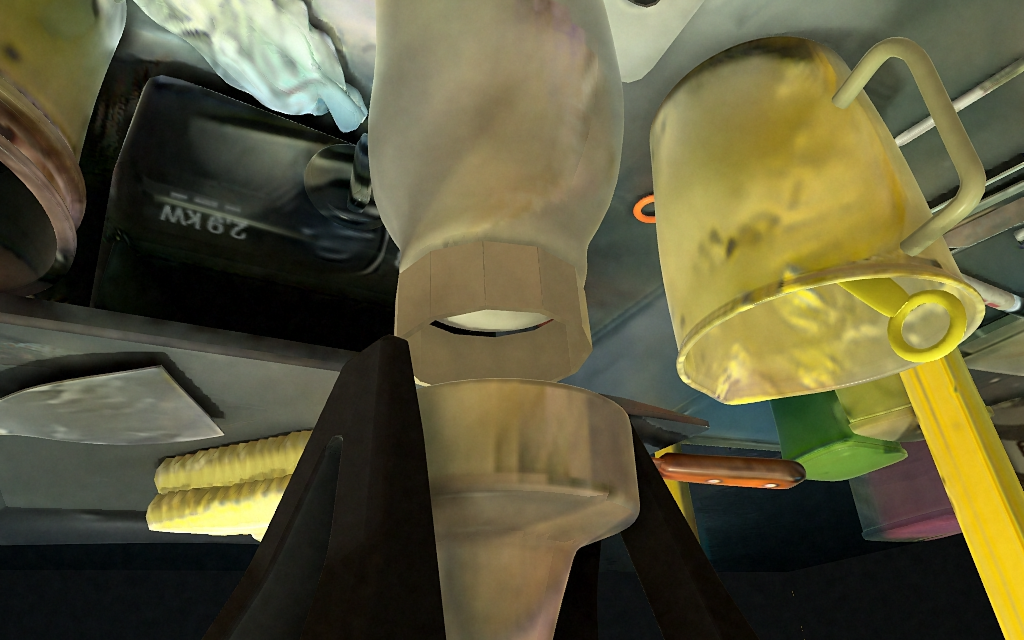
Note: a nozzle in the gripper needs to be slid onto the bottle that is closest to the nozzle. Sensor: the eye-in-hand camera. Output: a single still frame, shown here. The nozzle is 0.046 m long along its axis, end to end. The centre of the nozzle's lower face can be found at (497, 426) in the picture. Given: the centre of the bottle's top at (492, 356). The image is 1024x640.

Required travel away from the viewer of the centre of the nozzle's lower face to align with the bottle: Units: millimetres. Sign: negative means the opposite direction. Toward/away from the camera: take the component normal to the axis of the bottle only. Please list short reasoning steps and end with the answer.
Leading end at (497, 426), bottle at (492, 356)
Gap along the axis ≈ 18.1 mm
Pushed straight on, it lands at (492, 332)
Its miss has a component of 24.7 px toward the viewer
Scale that way ≈ 2.45 px/mm
Offset = 24.7 / 2.45 = 10.1 mm
Answer: 10.1
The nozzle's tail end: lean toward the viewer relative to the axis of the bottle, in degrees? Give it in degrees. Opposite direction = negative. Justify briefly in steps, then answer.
Leading end at (497, 426)
30 mm back along its center line: (507, 622)
If it were straight, that would be at (507, 622)
The difference has a component of 0.4 px toward the viewer
At about 0.58 px/mm, that's 0.4 / 0.58 = 0.7 mm
Its tail end leans asin(0.7 / 30) = 1° that way, so its leading end points away from the viewer
Answer: 1
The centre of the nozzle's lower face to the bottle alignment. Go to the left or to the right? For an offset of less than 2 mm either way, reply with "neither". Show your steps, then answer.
Leading end at (497, 426), bottle at (492, 356)
Gap along the axis ≈ 18.1 mm
Pushed straight on, it lands at (492, 332)
Its miss has a component of 1.5 px to the right
Scale that way ≈ 5.28 px/mm
Offset = 1.5 / 5.28 = 0.3 mm
Answer: neither
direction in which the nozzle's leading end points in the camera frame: [-0.06, -0.86, 0.51]
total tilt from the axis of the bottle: 1 degree
